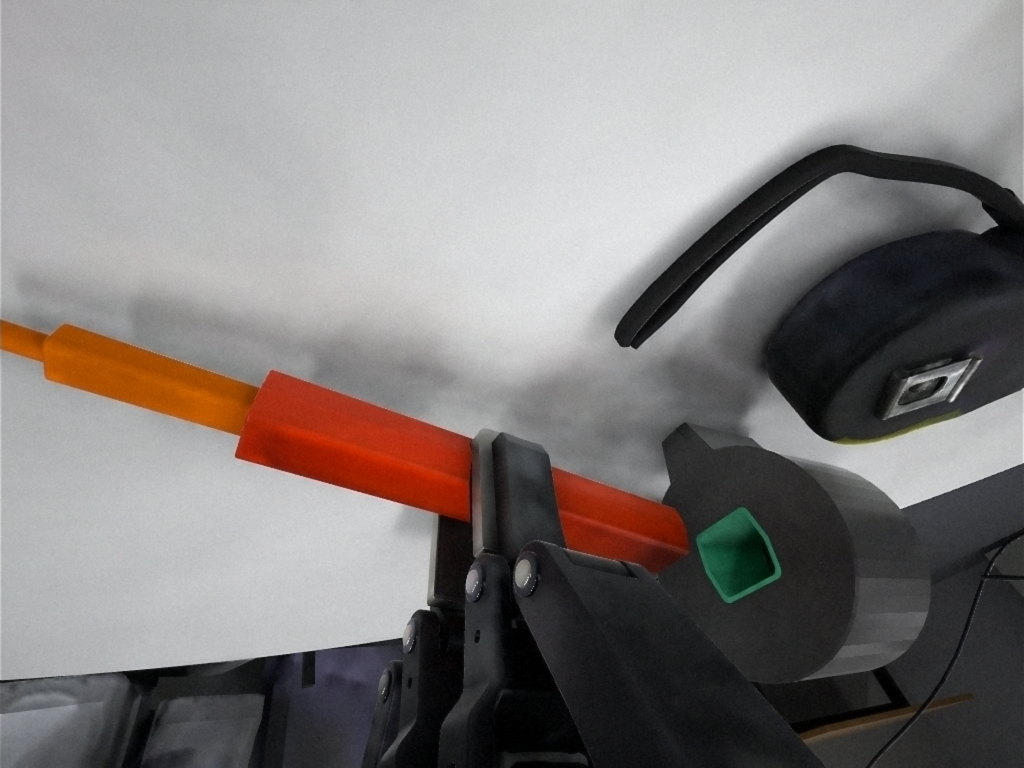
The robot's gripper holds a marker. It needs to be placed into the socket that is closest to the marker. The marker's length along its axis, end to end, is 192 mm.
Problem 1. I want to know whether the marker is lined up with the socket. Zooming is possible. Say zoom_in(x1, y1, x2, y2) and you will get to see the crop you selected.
zoom_in(460, 350, 820, 710)
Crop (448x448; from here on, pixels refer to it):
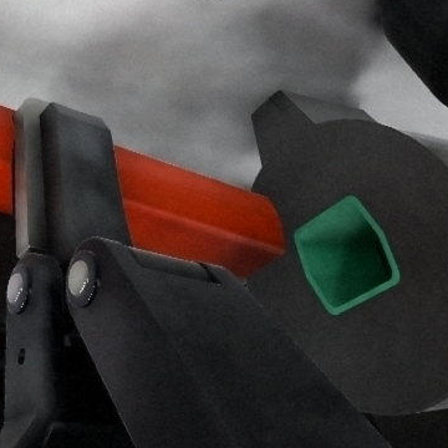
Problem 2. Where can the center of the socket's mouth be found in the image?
(342, 254)
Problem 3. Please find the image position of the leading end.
(255, 237)
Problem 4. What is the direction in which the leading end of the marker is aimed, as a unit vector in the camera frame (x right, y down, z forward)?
[0.86, 0.35, 0.36]
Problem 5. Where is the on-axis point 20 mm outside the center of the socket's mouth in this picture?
(291, 251)
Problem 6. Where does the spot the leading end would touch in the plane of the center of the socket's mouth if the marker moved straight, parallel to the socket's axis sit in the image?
(299, 240)
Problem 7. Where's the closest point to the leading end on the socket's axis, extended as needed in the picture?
(296, 251)
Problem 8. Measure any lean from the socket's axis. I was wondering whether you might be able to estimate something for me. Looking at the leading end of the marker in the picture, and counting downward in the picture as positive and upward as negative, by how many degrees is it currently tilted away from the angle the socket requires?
+10°
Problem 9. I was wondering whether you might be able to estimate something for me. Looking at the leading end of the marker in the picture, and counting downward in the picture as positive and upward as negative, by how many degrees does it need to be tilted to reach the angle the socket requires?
-10°
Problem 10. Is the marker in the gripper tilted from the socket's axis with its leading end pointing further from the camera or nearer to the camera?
Nearer
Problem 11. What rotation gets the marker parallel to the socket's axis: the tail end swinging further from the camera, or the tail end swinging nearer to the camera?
Nearer
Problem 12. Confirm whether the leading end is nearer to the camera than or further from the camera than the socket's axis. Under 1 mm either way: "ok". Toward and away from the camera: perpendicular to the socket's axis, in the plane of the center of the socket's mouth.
Further
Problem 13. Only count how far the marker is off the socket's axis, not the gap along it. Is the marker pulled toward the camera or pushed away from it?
pushed
